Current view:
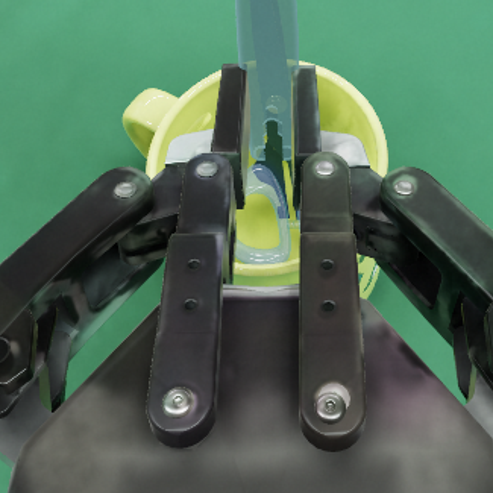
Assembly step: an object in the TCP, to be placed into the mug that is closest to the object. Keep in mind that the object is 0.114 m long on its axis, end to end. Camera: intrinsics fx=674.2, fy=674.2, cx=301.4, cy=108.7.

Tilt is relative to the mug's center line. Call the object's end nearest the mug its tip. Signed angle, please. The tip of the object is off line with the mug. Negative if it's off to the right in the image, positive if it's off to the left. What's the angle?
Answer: 6°
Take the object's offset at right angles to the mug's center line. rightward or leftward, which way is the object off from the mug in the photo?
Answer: rightward
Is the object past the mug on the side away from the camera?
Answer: No
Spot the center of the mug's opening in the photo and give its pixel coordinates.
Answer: (264,155)
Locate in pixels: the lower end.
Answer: (273,153)
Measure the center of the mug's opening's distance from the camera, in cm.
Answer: 23.8 cm
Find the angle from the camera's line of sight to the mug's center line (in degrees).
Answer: 29°
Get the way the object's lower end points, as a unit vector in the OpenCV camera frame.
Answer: [-0.01, 0.53, 0.85]
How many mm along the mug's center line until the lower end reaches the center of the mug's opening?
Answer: 2 mm
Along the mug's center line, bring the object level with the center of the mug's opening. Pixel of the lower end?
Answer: (274,155)
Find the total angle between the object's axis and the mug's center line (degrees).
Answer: 6°
